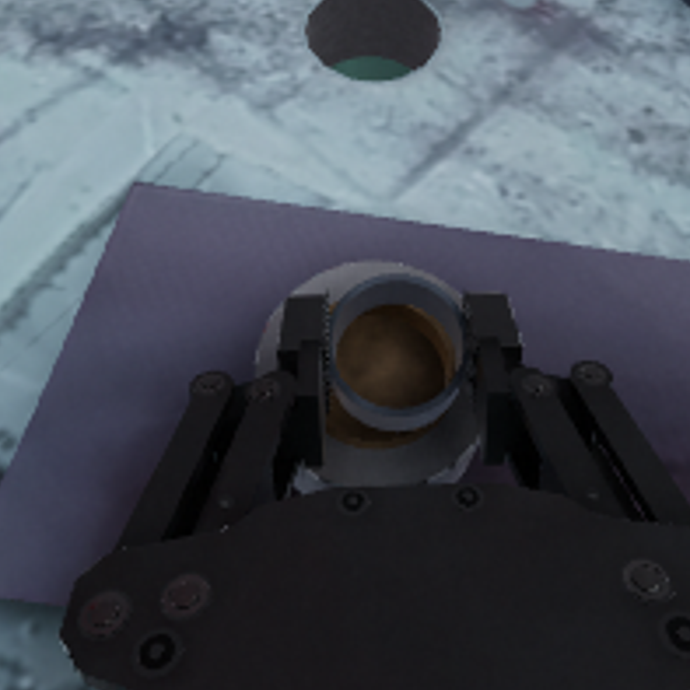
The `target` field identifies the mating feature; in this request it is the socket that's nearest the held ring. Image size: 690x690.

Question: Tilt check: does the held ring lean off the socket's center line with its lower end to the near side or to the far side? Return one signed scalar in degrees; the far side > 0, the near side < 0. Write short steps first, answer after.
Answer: Lower end at (395, 361)
10 mm back along its center line: (397, 348)
If it were straight, that would be at (398, 343)
The difference has a component of 5.2 px to the near side
At about 4.54 px/mm, that's 5.2 / 4.54 = 1.1 mm
Its top leans asin(1.1 / 10) = 6° that way, so its lower end points to the far side
Final answer: +6
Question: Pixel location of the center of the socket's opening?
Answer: (376, 366)
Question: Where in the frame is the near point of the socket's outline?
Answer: (368, 441)
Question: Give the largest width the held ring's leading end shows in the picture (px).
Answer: 137
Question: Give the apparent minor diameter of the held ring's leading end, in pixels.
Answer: 133
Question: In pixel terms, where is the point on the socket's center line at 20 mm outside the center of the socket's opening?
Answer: (378, 329)
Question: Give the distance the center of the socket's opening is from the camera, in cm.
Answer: 18.4 cm
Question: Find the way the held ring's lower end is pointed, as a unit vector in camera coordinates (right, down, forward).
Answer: [-0.01, 0.46, 0.89]
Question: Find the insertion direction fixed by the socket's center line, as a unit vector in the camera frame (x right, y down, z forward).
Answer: [-0.03, 0.55, 0.83]
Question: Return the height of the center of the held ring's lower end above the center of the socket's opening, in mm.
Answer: 3.9
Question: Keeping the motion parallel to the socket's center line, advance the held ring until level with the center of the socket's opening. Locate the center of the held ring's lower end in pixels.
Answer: (394, 367)
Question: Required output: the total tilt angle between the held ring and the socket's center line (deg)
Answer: 7
